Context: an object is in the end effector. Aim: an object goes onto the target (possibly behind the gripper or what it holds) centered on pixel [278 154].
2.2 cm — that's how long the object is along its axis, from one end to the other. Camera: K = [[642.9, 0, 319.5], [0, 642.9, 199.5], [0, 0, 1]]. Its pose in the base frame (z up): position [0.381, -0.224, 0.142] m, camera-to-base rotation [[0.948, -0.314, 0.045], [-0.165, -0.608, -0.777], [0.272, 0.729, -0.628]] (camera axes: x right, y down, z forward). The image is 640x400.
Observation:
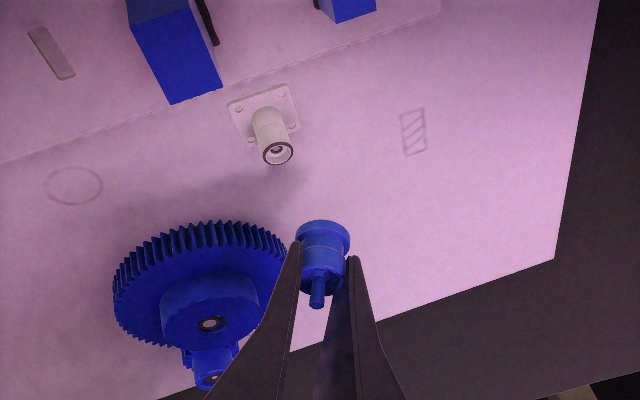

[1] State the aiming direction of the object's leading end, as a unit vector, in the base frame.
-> [0.33, -0.11, -0.94]
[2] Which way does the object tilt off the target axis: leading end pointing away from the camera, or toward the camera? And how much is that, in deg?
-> away, 7°
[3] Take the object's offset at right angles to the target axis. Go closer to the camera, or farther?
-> Closer.
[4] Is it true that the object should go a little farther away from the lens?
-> No
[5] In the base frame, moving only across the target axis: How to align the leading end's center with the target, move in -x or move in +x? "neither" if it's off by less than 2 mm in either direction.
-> -x
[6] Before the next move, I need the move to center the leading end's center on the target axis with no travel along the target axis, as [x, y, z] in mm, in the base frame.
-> [-4.4, 17.2, 0.0]
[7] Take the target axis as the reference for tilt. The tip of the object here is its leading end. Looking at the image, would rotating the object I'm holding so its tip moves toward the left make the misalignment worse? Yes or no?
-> No
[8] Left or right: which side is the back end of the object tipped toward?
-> Left
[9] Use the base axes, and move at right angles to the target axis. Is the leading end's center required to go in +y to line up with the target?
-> yes
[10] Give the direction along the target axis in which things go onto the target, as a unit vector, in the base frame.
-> [0.00, 0.00, -1.00]
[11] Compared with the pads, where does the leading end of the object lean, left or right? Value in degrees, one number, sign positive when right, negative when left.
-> 0
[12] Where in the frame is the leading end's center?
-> (322, 236)
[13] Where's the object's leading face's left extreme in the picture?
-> (296, 238)
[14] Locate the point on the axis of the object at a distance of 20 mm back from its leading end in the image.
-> (317, 298)
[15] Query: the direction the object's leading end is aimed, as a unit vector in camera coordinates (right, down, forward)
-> [0.07, -0.72, 0.69]
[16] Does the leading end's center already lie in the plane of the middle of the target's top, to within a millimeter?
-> no
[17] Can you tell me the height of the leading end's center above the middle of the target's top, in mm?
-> 17 mm
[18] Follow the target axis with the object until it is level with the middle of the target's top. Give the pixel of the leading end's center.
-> (306, 190)
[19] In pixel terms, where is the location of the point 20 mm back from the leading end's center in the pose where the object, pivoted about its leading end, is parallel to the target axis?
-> (345, 297)
